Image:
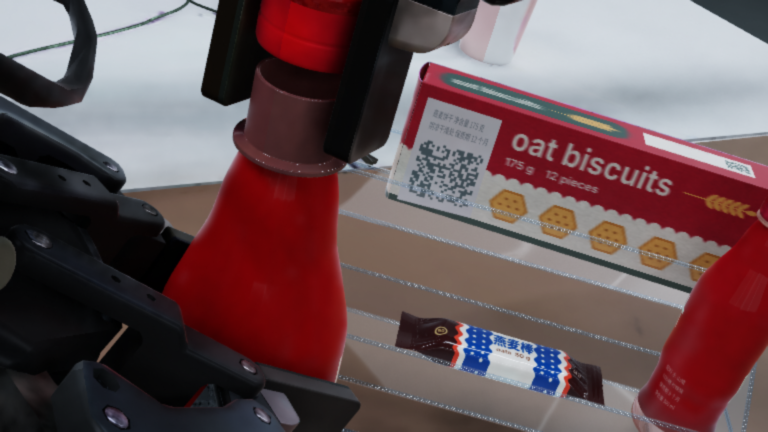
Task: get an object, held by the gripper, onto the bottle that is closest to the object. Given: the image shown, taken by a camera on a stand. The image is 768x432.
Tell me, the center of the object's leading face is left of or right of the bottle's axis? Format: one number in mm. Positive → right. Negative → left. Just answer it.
+0.5
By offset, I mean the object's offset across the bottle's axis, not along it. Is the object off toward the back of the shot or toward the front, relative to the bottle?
Toward the back
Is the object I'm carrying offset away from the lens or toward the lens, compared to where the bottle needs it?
It's offset away from the lens.
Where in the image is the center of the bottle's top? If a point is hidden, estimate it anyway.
(306, 77)
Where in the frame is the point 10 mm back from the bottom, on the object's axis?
(324, 6)
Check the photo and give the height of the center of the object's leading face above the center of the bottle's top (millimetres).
7.2
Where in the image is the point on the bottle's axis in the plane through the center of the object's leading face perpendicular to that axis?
(312, 49)
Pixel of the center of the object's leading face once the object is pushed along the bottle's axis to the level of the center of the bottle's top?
(309, 74)
